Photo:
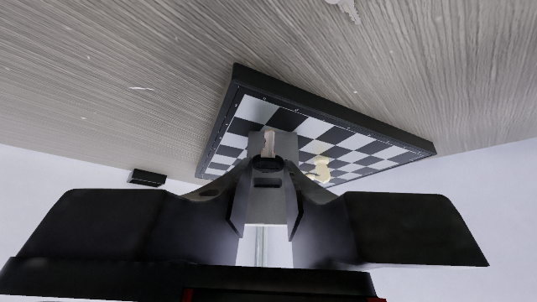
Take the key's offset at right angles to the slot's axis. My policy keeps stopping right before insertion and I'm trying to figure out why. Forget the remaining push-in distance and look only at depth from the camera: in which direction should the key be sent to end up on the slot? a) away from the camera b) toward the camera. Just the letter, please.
b
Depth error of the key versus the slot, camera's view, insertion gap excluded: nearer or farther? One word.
farther
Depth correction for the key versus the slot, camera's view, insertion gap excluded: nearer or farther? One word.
nearer
